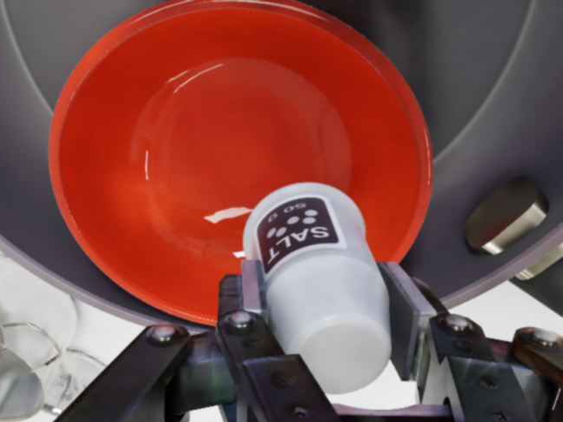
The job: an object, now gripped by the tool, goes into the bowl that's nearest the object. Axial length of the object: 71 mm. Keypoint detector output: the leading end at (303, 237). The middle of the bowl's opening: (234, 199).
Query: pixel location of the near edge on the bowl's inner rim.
(240, 7)
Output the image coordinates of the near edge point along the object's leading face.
(308, 180)
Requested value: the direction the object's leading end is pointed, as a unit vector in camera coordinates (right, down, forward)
[-0.01, -0.47, 0.88]
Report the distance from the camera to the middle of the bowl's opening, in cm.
21.8 cm
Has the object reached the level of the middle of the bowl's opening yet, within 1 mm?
no
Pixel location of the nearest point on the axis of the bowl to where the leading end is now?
(227, 235)
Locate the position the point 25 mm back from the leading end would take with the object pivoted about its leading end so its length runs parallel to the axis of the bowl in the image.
(303, 280)
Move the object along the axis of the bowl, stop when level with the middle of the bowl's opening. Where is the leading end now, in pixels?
(302, 201)
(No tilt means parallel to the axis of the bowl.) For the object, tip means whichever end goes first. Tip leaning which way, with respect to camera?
Away from the camera.
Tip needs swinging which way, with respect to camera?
Toward the camera.
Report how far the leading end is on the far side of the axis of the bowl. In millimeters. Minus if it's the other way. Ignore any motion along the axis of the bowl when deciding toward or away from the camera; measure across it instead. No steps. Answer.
-1.6
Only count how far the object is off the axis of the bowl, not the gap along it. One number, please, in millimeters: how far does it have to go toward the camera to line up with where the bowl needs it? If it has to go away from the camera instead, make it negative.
-1.6 mm
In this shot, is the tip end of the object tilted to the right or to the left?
It's tilted to the left.
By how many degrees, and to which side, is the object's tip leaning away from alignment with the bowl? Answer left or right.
6 degrees, left
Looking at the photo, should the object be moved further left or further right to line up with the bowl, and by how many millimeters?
Further left, 29.1 mm
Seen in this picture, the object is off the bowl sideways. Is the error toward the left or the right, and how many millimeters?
Toward the right, 29.1 mm
